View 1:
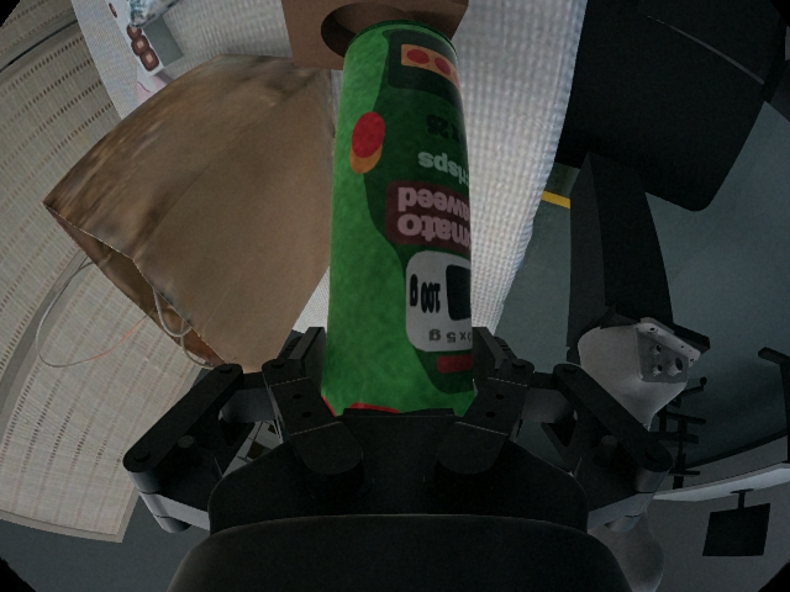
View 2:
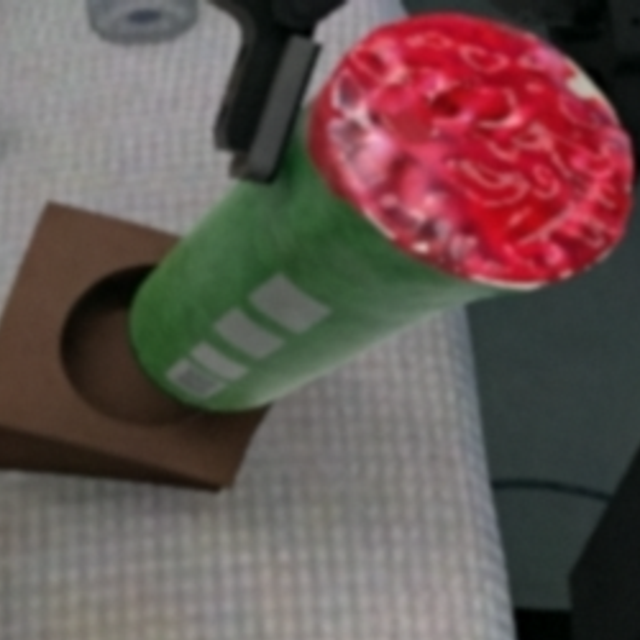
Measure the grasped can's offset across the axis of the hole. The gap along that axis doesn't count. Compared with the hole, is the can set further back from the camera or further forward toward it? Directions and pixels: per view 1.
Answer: Further forward

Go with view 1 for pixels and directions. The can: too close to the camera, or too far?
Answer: Too close

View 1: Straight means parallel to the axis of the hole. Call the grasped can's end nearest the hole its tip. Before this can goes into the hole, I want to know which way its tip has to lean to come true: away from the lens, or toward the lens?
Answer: Toward the lens

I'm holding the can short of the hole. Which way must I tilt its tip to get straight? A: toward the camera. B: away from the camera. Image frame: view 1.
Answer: A

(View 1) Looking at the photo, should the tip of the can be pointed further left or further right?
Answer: It should be pointed further right.

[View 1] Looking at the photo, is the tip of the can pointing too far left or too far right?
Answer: It's pointing too far left.

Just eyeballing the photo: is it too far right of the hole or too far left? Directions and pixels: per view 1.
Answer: It's too far right.
